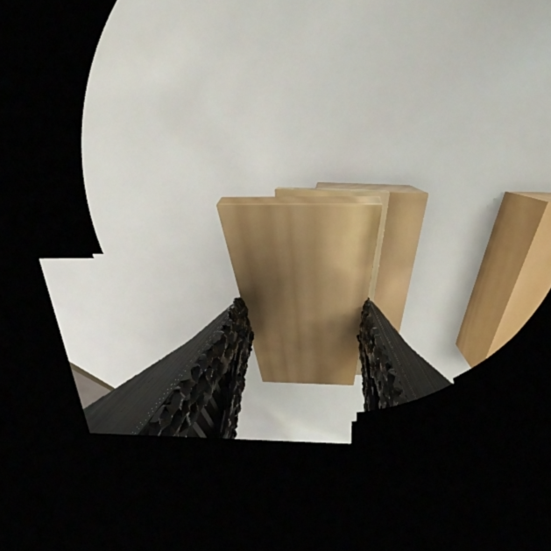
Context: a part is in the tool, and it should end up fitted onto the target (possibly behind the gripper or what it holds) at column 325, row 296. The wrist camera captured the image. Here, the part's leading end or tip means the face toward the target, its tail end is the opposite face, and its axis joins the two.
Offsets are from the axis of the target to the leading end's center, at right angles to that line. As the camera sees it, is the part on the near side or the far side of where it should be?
the near side
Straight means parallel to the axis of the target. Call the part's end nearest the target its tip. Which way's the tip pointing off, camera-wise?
Toward the camera.
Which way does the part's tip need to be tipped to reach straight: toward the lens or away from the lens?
Away from the lens, by 15.1°.
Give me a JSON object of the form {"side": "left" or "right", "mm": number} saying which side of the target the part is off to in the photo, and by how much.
{"side": "left", "mm": 9}
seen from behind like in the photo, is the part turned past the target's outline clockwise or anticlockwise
anticlockwise
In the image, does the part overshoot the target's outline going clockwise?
No.
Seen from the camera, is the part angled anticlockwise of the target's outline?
Yes
